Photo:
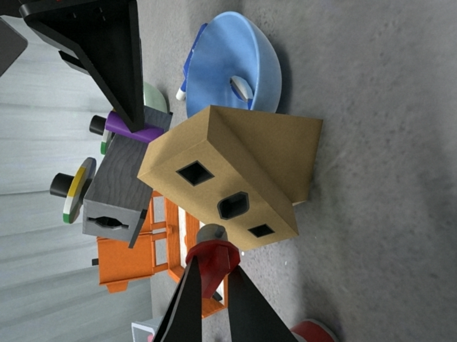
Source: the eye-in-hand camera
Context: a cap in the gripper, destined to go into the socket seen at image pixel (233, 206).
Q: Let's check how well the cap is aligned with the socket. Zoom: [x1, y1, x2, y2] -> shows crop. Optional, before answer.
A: [90, 152, 280, 342]
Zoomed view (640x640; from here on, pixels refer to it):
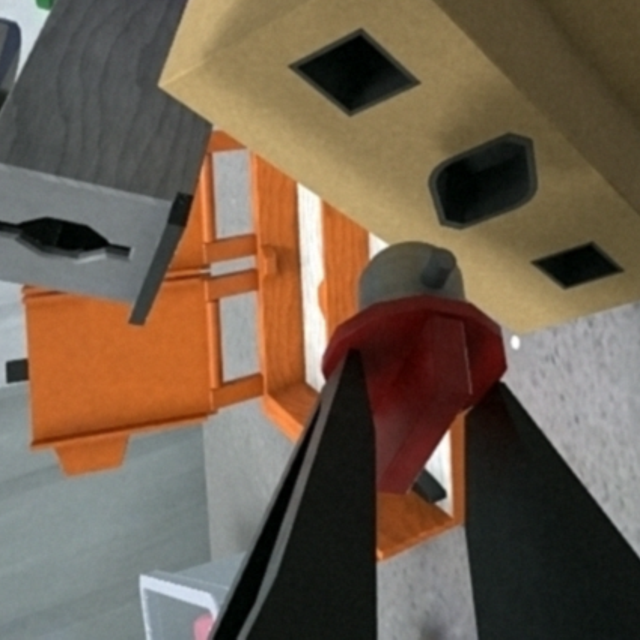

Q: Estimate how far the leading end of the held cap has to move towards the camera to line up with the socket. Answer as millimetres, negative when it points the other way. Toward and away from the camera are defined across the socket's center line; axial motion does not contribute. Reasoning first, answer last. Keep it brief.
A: Leading end at (409, 270), socket at (483, 185)
Gap along the axis ≈ 22.5 mm
Pushed straight in, it lands at (416, 159)
Its miss has a component of 24.3 px closer to the camera
Scale that way ≈ 3.14 px/mm
Offset = 24.3 / 3.14 = 7.7 mm
=> -7.7

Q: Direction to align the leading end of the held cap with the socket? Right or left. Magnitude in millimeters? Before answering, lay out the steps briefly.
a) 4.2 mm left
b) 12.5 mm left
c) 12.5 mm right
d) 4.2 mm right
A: Leading end at (409, 270), socket at (483, 185)
Gap along the axis ≈ 22.5 mm
Pushed straight in, it lands at (416, 159)
Its miss has a component of 67.4 px left
Scale that way ≈ 5.38 px/mm
Offset = 67.4 / 5.38 = 12.5 mm
=> c

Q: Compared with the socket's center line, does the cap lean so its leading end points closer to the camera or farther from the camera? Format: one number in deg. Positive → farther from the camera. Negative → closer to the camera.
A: 14

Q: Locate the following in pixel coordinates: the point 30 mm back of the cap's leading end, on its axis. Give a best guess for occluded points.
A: (421, 443)

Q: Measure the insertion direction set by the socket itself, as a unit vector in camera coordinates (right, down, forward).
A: [0.00, -0.73, 0.69]

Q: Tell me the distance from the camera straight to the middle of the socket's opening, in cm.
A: 15.3 cm

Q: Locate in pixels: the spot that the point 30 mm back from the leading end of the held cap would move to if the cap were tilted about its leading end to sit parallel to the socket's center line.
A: (398, 468)
